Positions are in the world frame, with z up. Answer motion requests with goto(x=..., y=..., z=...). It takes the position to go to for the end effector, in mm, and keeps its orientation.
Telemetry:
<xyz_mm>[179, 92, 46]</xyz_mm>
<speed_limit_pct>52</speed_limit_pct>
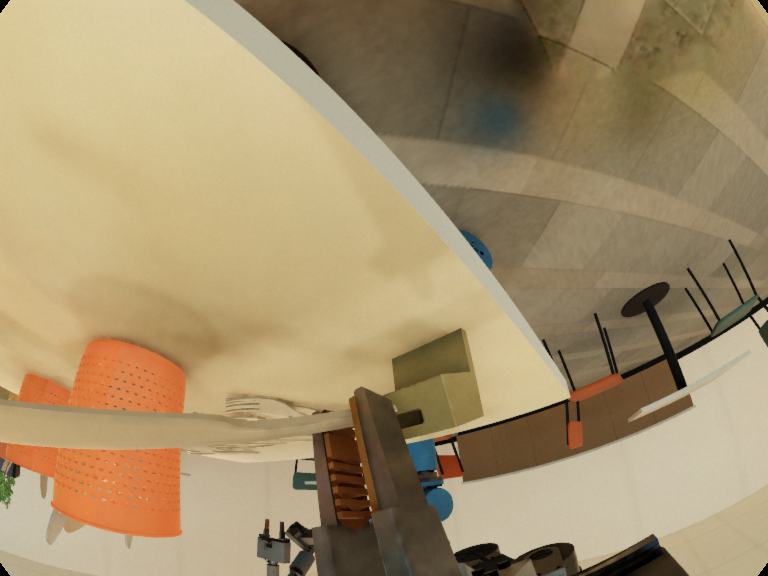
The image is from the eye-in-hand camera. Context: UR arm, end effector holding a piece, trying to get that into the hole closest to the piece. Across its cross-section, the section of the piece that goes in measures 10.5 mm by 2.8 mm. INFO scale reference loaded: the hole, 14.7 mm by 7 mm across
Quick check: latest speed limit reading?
52%
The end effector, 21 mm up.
goto(x=179, y=92, z=67)
